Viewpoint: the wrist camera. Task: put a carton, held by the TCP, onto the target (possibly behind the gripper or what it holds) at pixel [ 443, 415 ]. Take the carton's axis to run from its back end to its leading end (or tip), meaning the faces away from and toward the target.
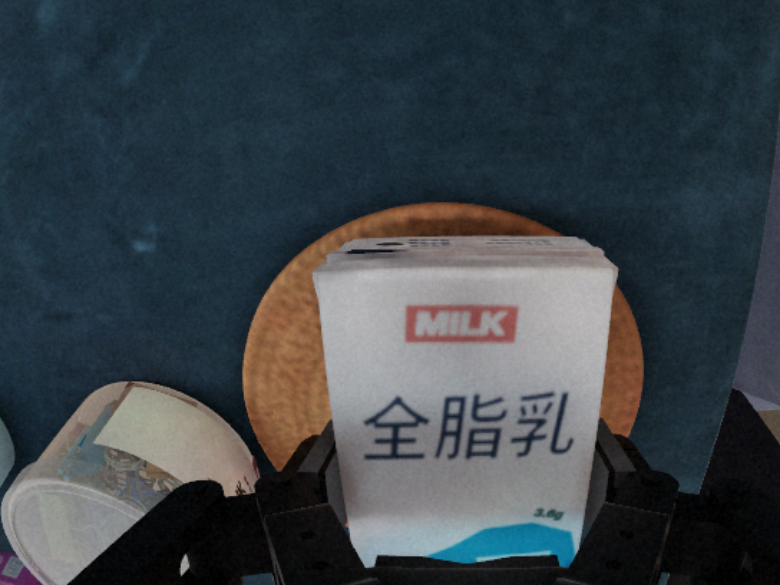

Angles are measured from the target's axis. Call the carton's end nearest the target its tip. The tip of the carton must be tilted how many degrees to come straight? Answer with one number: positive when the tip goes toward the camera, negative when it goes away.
+7°
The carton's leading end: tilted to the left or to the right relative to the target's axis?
Right
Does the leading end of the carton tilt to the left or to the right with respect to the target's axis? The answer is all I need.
Right
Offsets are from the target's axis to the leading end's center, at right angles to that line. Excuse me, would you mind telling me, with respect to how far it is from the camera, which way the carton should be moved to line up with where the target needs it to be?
Farther from the camera
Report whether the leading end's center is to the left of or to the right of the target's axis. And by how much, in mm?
Right, 7.5 mm
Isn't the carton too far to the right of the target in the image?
Yes
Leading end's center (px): (465, 406)
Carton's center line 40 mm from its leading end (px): (465, 483)
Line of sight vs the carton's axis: 28°
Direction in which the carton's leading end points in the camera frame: [0.03, -0.44, 0.90]
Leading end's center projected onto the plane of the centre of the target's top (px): (462, 365)
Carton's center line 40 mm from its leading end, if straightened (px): (471, 499)
